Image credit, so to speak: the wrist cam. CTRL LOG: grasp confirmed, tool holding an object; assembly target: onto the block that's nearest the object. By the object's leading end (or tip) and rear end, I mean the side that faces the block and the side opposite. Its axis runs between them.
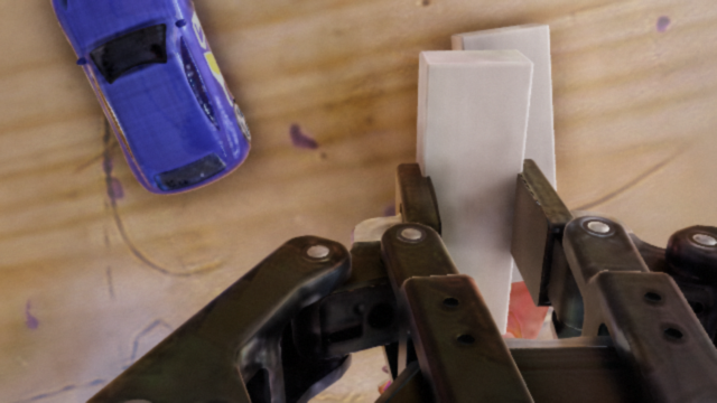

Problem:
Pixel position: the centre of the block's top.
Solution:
[513, 163]
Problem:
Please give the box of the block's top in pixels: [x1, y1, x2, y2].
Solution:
[459, 24, 561, 288]
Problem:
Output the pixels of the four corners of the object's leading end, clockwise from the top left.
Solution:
[419, 50], [518, 49], [494, 306], [411, 308]
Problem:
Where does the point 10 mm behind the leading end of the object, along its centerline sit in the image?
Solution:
[466, 205]
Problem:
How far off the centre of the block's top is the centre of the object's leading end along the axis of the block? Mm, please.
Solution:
12.8 mm
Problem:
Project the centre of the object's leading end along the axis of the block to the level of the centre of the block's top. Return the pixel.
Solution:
[450, 178]
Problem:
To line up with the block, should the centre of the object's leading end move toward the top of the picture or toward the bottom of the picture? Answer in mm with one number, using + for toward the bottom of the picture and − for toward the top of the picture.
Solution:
-4.0
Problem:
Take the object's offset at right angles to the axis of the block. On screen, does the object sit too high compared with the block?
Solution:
No
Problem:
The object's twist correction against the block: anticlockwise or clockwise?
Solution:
The twist correction is anticlockwise.
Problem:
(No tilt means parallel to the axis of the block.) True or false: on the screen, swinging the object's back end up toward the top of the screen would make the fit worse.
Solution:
False
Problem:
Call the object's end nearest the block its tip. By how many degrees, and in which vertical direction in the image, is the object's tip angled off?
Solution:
8° up
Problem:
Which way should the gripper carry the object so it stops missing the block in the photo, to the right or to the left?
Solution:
It should carry it to the right.
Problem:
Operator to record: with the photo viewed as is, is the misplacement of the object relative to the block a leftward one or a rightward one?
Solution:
Leftward
